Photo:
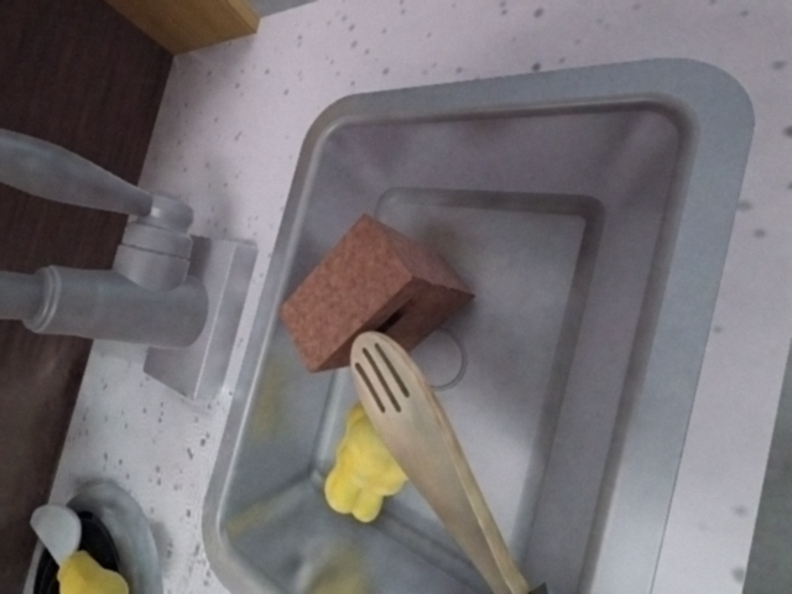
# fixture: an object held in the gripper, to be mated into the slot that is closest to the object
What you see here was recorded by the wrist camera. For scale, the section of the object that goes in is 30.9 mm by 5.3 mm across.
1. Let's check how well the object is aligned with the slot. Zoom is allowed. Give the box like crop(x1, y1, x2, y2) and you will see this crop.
crop(150, 144, 600, 594)
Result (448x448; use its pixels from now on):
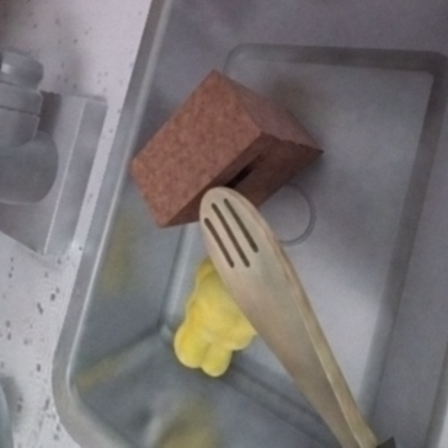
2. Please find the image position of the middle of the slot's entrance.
(235, 181)
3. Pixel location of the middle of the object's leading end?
(207, 192)
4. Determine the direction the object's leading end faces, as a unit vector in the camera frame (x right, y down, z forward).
[-0.53, -0.77, 0.36]
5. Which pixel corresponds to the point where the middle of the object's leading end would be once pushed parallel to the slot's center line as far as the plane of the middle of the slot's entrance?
(205, 188)
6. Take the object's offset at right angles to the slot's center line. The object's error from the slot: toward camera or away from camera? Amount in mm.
Toward camera, 13.7 mm.
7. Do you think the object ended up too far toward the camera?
Yes
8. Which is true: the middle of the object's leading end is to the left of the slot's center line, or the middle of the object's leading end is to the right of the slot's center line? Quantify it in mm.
left, 12.5 mm
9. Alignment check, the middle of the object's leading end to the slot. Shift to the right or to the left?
right
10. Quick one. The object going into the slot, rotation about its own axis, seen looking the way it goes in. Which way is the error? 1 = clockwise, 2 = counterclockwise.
2
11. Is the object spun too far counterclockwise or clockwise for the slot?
Counterclockwise
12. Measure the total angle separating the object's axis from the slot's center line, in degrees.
1°
